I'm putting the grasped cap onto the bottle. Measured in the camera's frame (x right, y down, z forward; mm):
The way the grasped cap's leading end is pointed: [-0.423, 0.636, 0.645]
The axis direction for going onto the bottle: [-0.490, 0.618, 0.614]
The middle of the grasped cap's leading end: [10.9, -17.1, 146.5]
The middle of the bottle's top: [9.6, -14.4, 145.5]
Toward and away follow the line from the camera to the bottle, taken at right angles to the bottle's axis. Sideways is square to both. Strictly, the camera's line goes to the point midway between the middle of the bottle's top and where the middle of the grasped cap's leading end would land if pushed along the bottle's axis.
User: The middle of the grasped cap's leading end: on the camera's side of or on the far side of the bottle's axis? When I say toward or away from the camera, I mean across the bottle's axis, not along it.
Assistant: far side

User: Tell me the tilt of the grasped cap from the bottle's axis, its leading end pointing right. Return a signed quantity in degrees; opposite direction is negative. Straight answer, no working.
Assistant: +4

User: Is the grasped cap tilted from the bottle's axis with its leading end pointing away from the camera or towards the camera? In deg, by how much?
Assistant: away, 2°
